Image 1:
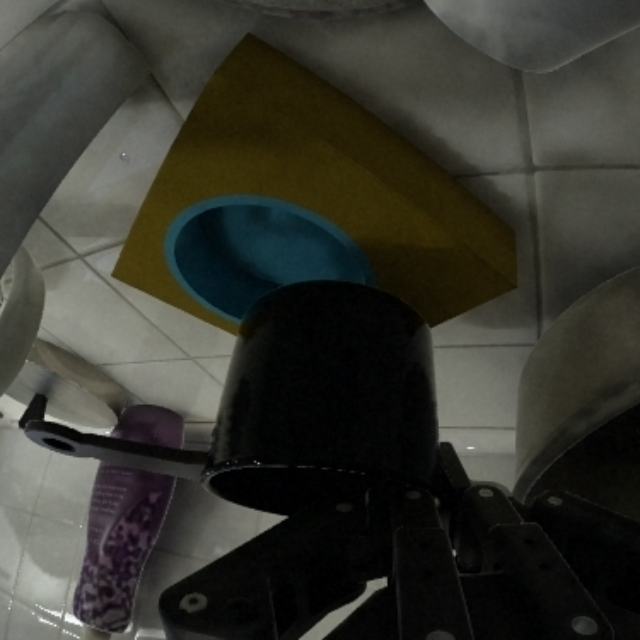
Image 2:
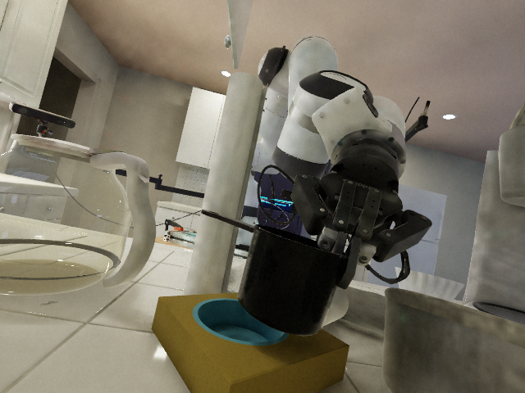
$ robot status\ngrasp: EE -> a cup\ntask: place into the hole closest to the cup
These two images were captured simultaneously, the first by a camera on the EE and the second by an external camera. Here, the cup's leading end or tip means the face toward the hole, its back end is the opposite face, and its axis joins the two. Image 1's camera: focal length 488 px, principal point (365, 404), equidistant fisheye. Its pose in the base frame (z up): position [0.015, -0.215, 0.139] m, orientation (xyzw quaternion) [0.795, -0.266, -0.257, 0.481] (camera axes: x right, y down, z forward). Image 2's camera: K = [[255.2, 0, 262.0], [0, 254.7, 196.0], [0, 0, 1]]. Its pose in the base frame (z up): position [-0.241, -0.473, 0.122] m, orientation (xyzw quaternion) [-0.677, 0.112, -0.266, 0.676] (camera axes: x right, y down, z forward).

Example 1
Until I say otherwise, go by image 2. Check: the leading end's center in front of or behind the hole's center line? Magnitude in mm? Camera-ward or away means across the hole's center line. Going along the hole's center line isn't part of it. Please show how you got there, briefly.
Image 2: leading end at (278, 312), hole at (241, 317)
Image 1: leading end at (336, 335), hole at (267, 276)
Let g be the gap along the axis, d the offset away from image 2's camera, and s the offset to the right in image 2
s ≈ 28.3 mm
In image 2 it looks 9.8 mm out along the axis: 0.92 g + 0.38 d - 0.02 s = 9.8
In image 1 it looks 12.2 mm out along the axis: 0.81 g - 0.52 d - 0.27 s = 12.2
Solving: g = 16.4 mm, d = -12.5 mm
=> in front, 12.5 mm
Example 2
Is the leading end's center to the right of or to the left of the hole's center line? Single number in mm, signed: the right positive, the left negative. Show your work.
Leading end at (278, 312), hole at (241, 317)
Gap along the axis ≈ 16.6 mm
Pushed straight in, it lands at (273, 332)
Its miss has a component of 34.3 px to the right
Scale that way ≈ 1.21 px/mm
Offset = 34.3 / 1.21 = 28.3 mm
=> +28.3
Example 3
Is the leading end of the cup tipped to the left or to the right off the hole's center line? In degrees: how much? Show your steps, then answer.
Leading end at (278, 312)
50 mm back along its center line: (296, 252)
If it were straight, that would be at (290, 250)
The difference has a component of 5.9 px to the right
At about 1.24 px/mm, that's 5.9 / 1.24 = 4.8 mm
Its back end leans asin(4.8 / 50) = 6° that way, so its leading end points to the left
=> left, 6 deg
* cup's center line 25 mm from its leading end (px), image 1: (330, 396)
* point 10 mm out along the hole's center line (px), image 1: (260, 297)
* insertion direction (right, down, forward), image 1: [0.15, -0.90, 0.41]
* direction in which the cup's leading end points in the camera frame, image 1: [0.06, -0.91, 0.41]
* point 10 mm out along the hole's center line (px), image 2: (244, 306)
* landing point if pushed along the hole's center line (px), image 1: (344, 299)
